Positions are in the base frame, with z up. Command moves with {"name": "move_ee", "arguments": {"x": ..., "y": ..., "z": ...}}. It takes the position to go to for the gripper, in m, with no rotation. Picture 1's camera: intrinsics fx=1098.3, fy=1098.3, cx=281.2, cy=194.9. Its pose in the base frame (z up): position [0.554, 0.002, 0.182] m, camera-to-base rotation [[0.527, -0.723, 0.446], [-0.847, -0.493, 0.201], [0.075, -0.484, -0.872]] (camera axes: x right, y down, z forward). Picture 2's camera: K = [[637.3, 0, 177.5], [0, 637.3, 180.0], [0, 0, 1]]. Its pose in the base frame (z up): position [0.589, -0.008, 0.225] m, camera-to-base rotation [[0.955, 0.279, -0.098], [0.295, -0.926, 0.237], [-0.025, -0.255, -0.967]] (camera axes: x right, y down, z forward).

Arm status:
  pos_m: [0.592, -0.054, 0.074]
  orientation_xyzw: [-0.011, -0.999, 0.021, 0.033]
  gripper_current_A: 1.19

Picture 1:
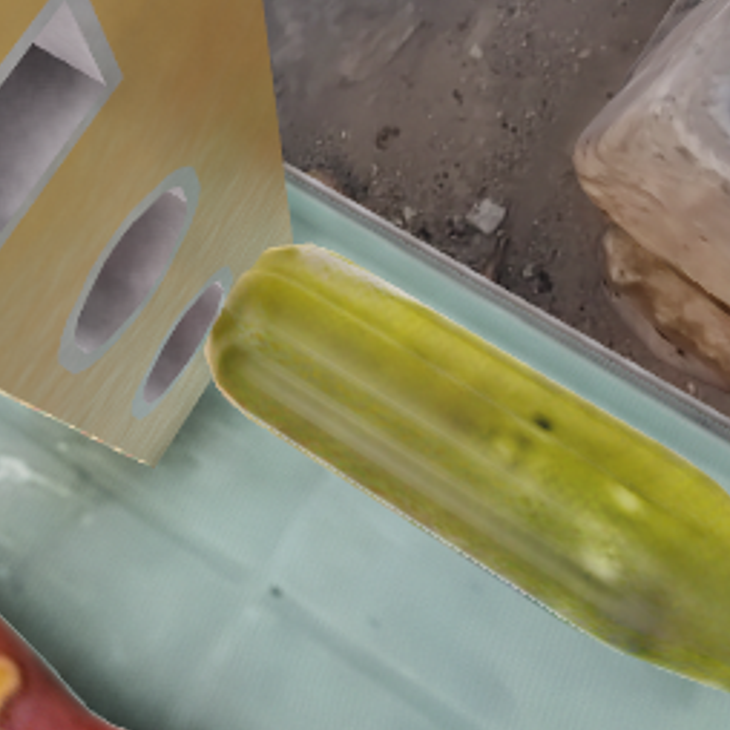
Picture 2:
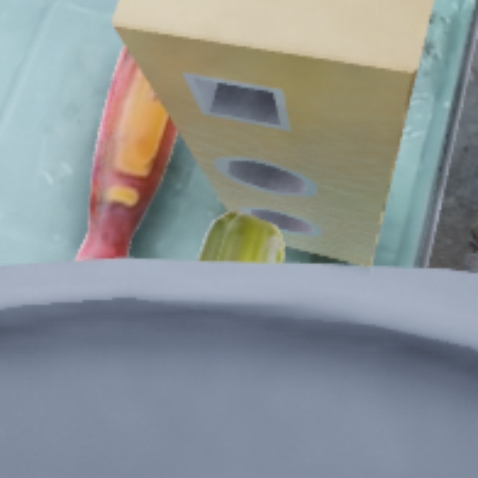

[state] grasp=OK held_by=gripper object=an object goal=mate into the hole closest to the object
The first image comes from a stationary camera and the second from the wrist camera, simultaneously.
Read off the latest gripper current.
1.19 A

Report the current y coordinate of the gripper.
-0.054
